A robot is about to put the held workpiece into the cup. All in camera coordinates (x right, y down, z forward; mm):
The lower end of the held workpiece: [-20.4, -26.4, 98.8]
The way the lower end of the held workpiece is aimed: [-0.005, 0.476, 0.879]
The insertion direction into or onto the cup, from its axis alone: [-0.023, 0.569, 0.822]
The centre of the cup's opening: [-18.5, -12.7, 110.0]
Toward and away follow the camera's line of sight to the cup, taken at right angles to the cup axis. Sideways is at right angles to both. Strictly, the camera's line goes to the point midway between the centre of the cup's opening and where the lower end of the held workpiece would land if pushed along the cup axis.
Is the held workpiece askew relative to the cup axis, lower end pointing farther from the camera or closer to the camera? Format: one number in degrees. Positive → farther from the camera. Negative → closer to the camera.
6

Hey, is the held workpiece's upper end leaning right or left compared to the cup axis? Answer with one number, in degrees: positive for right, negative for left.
-2

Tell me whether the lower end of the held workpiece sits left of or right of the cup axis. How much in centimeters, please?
Left, 0.11 cm

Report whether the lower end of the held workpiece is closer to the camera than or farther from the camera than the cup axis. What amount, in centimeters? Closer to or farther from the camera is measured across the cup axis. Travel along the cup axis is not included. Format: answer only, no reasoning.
Farther, 0.53 cm
